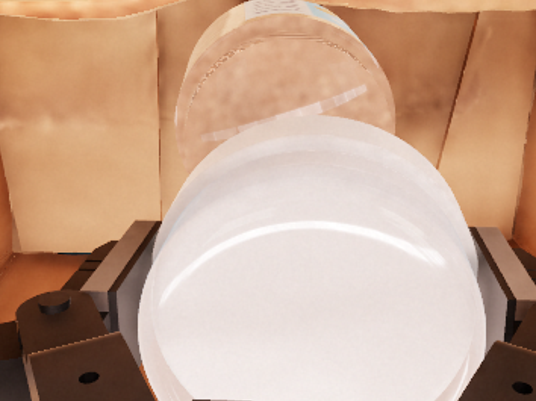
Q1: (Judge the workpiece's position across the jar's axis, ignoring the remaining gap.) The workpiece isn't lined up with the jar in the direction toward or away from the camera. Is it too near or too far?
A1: Too far

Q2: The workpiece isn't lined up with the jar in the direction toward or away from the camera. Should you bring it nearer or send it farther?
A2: Nearer

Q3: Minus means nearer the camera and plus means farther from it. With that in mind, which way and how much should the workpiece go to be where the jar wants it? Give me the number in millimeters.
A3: -12.8 mm

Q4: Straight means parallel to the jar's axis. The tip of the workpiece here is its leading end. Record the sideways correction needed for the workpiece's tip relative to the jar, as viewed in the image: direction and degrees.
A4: Left, 8°

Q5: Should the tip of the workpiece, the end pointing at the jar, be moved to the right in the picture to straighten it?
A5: No

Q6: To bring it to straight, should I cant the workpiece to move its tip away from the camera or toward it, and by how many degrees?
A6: Tip toward the camera, 3°
